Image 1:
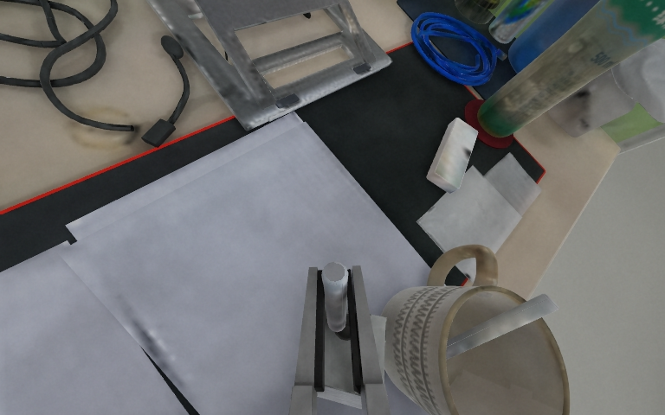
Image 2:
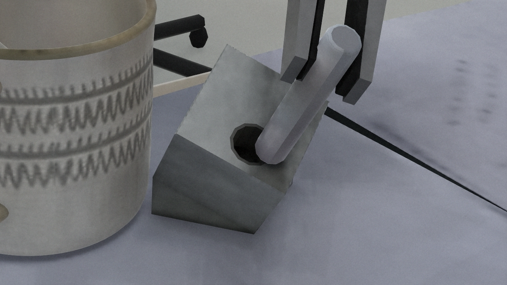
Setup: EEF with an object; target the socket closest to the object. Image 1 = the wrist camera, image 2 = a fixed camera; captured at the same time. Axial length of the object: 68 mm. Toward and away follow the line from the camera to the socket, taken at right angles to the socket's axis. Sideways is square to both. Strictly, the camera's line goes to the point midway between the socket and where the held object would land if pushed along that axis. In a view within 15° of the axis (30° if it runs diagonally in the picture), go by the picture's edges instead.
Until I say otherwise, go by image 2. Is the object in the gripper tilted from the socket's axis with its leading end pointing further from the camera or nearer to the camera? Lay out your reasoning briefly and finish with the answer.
Leading end at (269, 151)
50 mm back along its center line: (323, 71)
If it were straight, that would be at (319, 81)
The difference has a component of 10.6 px further from the camera
At about 2.56 px/mm, that's 10.6 / 2.56 = 4.1 mm
Its back end leans asin(4.1 / 50) = 5° that way, so its leading end points nearer to the camera
Answer: nearer
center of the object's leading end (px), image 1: (336, 322)
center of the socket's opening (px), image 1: (346, 326)
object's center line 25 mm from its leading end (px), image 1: (336, 308)
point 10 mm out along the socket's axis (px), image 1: (346, 319)
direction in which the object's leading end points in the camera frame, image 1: [0.03, 0.70, 0.71]
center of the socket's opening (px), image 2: (252, 144)
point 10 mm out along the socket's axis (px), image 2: (261, 131)
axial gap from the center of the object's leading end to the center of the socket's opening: 1.7 mm
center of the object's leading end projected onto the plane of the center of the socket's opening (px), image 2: (267, 153)
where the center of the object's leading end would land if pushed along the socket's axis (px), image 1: (336, 323)
